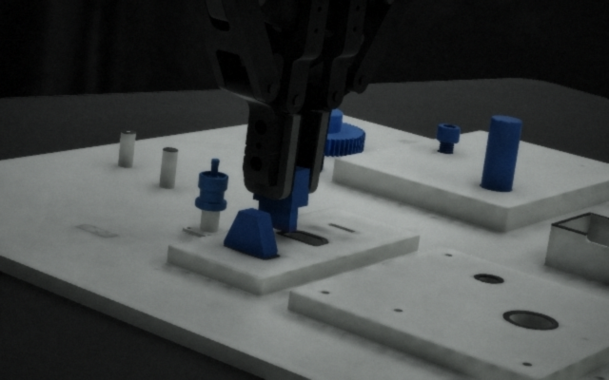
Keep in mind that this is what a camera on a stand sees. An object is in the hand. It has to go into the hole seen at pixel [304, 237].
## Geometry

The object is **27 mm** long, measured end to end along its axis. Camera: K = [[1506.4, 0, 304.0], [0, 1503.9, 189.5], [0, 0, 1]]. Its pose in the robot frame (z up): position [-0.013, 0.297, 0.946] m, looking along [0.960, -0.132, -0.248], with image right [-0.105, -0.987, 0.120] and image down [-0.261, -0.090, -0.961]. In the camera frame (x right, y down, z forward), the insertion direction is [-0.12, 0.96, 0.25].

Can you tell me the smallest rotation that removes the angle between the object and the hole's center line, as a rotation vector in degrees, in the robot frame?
[2, -3, 0]
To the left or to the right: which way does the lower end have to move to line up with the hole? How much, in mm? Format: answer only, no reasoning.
11.9 mm right
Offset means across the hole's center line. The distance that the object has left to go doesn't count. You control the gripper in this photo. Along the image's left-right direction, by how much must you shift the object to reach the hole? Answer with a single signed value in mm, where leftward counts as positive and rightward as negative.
-11.9 mm
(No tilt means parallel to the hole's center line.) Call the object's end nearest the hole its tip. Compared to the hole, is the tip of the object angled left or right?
Right.
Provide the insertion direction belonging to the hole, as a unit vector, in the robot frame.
[0.00, 0.00, -1.00]
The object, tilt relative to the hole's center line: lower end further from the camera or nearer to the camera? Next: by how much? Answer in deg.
3 degrees nearer
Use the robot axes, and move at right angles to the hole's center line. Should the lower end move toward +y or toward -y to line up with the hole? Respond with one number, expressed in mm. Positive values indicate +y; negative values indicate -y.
-11.8
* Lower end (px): [278, 227]
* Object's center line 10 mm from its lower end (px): [280, 205]
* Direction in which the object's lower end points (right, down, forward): [-0.08, 0.98, 0.20]
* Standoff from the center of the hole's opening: 3.1 mm
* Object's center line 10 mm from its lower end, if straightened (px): [281, 205]
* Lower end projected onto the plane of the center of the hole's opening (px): [277, 234]
